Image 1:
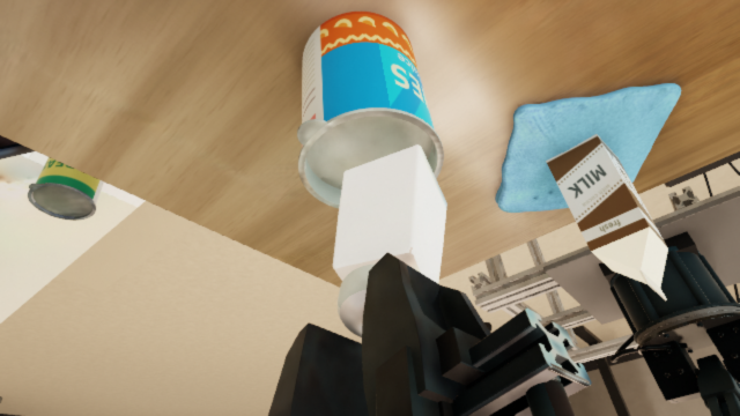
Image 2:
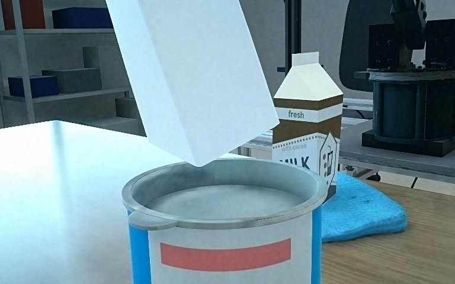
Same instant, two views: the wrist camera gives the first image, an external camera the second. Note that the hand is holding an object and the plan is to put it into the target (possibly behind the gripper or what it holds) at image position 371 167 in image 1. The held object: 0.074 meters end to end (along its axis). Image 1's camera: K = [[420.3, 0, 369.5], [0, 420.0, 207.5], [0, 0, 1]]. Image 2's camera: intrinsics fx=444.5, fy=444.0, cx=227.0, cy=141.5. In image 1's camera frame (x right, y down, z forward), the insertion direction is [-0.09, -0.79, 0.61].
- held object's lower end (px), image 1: [394, 187]
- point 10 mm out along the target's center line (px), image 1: [373, 184]
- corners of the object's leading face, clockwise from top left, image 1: [339, 170], [422, 142], [447, 204], [370, 226]
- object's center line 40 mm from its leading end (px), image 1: [388, 249]
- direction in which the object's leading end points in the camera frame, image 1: [0.10, -0.60, 0.80]
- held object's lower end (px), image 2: [210, 134]
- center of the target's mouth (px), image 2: [224, 183]
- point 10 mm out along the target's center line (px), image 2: [223, 154]
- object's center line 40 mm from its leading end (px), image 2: [173, 19]
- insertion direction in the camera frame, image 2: [0.03, 0.97, 0.22]
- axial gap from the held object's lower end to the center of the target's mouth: 15 mm
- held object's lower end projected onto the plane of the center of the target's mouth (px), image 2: [212, 176]
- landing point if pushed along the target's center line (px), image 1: [390, 162]
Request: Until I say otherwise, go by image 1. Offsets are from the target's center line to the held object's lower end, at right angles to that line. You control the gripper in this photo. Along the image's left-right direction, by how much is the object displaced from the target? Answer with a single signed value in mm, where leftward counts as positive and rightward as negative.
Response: -9 mm
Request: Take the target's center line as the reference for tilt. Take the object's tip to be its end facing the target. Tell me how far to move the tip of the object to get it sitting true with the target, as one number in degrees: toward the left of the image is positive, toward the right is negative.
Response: 9°
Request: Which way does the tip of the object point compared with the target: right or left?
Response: Right
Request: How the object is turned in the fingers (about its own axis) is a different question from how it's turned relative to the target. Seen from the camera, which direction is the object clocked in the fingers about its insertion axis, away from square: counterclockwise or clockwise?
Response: clockwise
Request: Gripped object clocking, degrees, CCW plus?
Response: -31°
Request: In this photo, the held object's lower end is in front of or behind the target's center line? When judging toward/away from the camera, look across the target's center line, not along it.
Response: in front
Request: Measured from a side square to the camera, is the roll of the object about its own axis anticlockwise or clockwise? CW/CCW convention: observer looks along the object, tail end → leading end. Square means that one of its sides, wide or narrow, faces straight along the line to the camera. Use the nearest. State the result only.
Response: anticlockwise
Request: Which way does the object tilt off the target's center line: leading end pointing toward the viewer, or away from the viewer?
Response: away
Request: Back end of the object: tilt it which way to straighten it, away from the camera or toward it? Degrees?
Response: Away from the camera, 17°
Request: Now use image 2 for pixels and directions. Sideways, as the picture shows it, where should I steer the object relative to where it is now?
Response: Further right
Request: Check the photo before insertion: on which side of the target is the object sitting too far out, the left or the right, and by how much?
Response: The left, 4 mm
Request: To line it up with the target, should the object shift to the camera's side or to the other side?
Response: the camera's side
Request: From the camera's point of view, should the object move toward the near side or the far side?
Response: Toward the near side.
